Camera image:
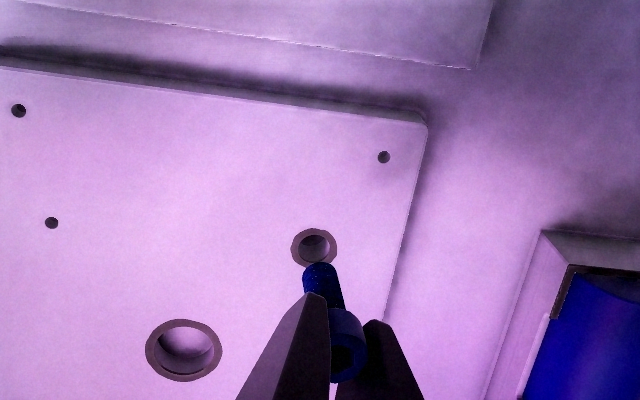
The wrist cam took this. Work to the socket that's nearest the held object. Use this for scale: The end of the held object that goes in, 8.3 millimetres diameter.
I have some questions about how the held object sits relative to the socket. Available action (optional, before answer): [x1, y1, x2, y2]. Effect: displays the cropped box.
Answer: [220, 130, 470, 380]
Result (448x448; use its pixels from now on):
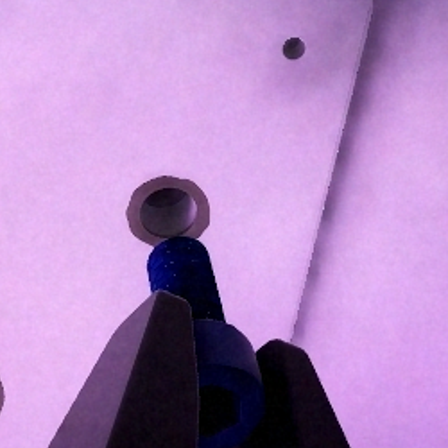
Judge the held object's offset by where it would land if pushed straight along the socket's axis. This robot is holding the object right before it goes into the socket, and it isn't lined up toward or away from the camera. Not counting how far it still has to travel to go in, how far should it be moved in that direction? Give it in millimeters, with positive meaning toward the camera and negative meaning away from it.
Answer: -9 mm
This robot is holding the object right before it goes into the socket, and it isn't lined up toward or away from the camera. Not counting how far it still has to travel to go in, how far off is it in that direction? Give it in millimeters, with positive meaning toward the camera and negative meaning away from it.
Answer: +9 mm
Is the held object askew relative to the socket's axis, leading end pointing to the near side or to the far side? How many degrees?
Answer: 3 degrees to the near side
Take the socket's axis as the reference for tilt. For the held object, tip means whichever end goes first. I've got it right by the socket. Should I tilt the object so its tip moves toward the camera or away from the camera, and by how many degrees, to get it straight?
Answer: Tip away from the camera, 3°
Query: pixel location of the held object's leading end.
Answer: (177, 260)
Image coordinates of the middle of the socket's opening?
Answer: (168, 213)
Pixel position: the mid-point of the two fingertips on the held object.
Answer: (197, 336)
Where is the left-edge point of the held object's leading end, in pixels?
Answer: (146, 266)
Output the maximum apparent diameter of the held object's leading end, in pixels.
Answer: 64
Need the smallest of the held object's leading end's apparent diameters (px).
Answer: 52
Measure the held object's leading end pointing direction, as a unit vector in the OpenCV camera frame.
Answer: [-0.11, -0.47, 0.88]
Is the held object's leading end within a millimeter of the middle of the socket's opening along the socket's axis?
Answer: no
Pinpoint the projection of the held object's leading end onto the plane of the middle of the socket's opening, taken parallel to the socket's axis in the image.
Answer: (158, 159)
